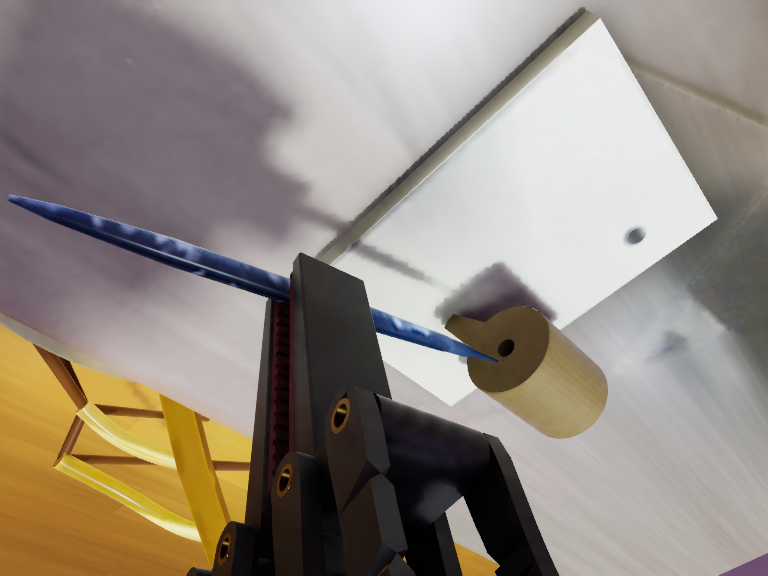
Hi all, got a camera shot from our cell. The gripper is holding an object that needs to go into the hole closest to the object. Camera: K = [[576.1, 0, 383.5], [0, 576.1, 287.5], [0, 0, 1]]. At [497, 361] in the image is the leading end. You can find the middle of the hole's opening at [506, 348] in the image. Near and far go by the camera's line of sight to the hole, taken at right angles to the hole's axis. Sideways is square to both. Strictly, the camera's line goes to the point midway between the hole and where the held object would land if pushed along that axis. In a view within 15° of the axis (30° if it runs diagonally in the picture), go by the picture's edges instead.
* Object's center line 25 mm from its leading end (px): [448, 344]
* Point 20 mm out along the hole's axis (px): [475, 322]
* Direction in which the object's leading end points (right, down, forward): [0.80, 0.30, 0.52]
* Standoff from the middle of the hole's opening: 2 mm
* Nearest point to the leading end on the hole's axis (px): [502, 345]
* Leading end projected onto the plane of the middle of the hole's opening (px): [500, 364]
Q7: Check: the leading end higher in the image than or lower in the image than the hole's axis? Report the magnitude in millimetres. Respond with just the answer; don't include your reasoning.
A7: 6 mm lower
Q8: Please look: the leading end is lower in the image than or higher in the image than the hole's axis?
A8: Lower
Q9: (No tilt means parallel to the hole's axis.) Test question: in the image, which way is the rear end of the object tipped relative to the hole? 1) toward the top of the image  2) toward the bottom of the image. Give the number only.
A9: 2
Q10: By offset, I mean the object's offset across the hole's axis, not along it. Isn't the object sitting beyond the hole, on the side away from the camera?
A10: No
